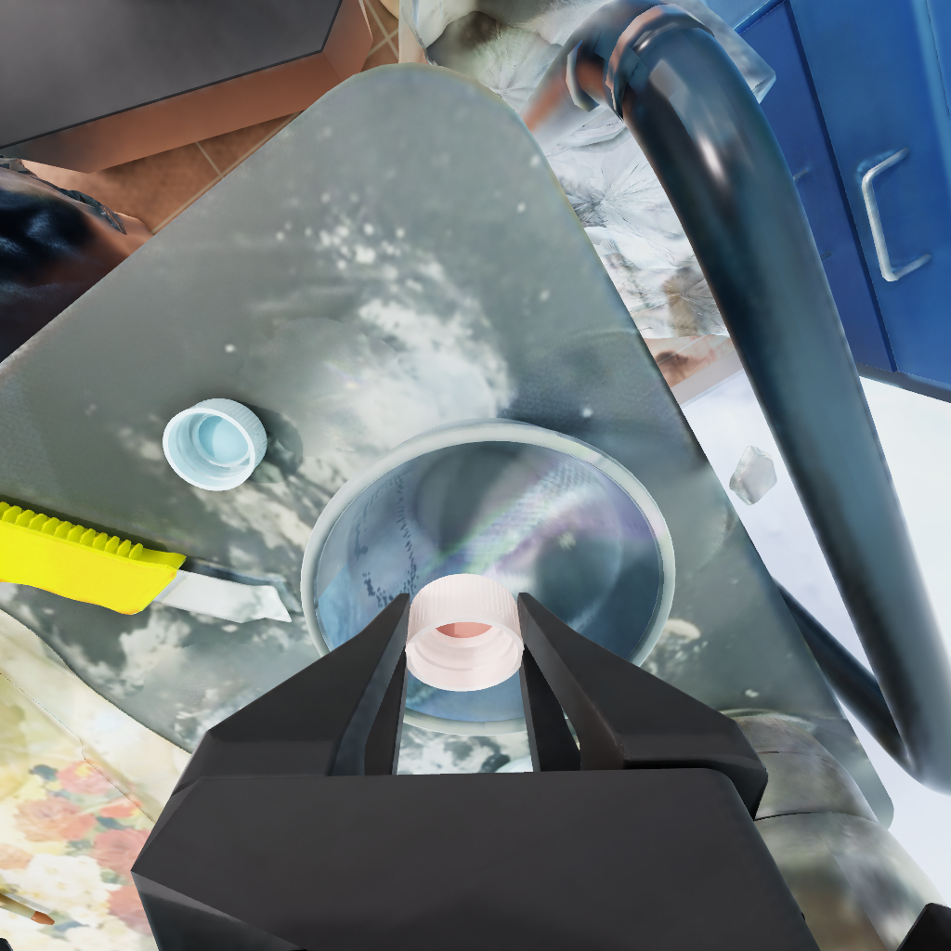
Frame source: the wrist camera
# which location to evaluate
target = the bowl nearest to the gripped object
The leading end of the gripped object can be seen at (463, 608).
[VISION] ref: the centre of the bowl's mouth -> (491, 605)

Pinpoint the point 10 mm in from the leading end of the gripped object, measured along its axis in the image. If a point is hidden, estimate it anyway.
(464, 637)

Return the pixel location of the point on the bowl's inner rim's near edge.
(480, 441)

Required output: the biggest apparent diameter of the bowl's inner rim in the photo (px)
353 px

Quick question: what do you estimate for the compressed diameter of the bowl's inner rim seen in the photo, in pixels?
286 px

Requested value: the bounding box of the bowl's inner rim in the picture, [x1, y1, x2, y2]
[313, 440, 663, 730]

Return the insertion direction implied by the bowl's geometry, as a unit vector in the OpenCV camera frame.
[-0.05, -0.40, 0.91]

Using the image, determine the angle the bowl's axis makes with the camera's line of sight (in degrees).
38°

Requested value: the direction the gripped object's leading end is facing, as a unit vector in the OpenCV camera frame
[-0.04, -0.57, 0.82]

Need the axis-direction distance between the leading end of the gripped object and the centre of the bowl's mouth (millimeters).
2.9 mm

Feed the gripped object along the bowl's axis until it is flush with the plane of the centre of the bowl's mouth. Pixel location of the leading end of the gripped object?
(463, 602)

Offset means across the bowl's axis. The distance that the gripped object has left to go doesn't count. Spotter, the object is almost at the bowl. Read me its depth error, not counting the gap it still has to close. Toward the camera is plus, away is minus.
+2.1 mm

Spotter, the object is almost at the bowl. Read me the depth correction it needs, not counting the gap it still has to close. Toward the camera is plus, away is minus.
-2.1 mm

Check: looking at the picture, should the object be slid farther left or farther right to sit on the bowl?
Farther right

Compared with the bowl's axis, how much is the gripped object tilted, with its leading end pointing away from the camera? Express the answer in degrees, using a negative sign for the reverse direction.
-11

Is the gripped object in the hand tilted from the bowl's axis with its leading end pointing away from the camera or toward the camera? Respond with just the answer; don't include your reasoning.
Toward
